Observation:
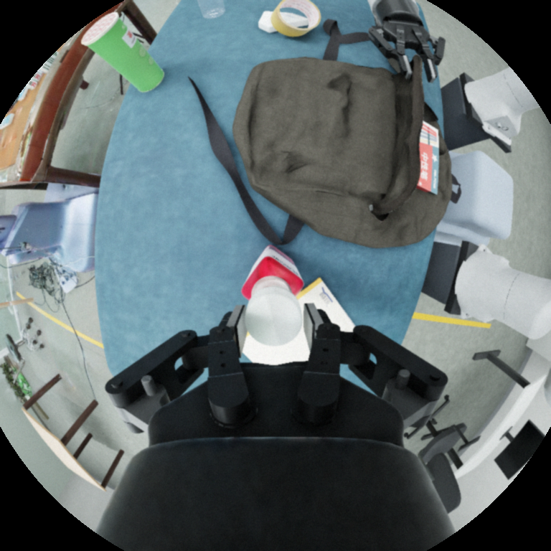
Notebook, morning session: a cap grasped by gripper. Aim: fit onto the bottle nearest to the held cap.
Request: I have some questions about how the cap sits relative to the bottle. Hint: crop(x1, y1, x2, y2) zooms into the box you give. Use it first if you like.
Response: crop(200, 260, 300, 360)
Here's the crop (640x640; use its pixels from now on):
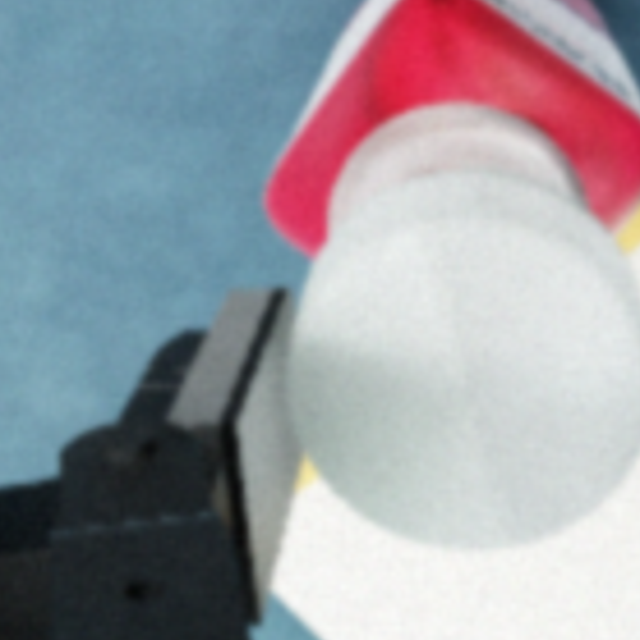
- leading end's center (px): (473, 331)
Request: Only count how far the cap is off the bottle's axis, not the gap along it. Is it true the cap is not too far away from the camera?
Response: Yes
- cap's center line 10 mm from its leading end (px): (473, 365)
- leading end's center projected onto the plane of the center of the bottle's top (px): (473, 246)
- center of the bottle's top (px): (458, 277)
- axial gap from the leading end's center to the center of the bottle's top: 30.6 mm
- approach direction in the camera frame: [-0.01, -0.23, 0.97]
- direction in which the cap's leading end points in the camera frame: [0.00, -0.23, 0.97]
